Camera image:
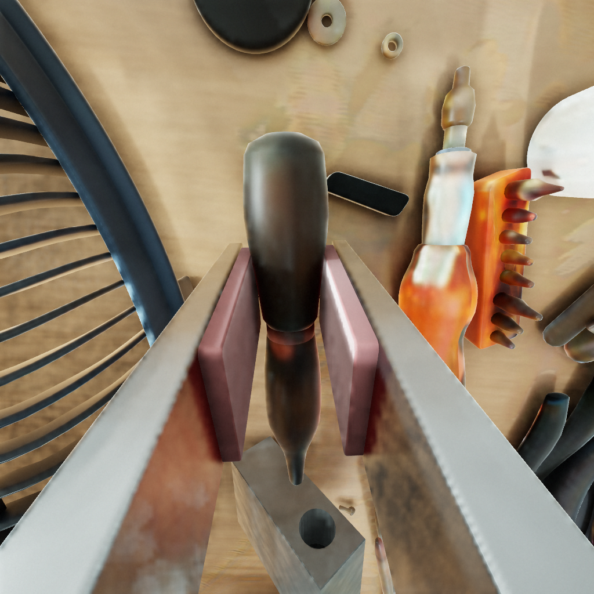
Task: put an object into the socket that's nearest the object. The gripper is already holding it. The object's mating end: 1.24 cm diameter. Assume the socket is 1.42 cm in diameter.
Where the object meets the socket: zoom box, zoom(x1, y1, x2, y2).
zoom(130, 304, 420, 594)
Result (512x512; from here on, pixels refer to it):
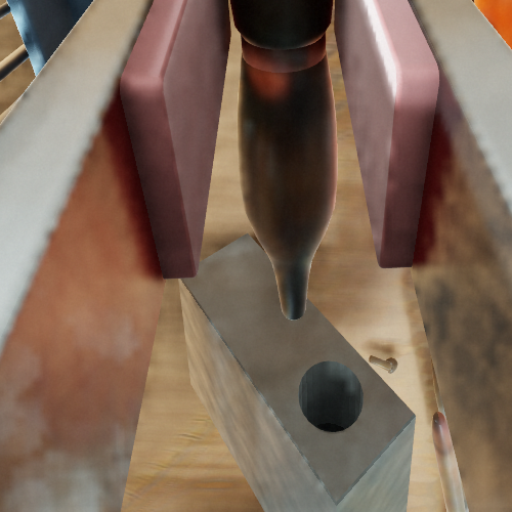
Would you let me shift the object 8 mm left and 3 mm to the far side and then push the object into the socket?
Not yet. That move goes the wrong way. Swing the object's back end 2° to the far side, pivoting on its leading end. Move the object 8 mm right and 3 mm to the far side. Then slide it straight in.
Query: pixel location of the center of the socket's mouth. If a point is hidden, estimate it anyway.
(330, 394)
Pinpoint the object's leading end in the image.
(293, 312)
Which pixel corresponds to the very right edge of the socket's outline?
(363, 395)
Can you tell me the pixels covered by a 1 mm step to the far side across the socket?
5.0
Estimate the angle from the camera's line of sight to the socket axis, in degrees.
32
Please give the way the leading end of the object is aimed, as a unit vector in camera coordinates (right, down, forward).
[0.02, 0.93, 0.36]
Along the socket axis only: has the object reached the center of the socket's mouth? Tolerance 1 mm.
No
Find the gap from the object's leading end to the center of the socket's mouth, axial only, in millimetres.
29
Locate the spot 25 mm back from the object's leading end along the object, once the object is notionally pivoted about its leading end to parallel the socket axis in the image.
(291, 209)
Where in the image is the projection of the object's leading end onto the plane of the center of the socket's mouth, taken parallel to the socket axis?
(295, 410)
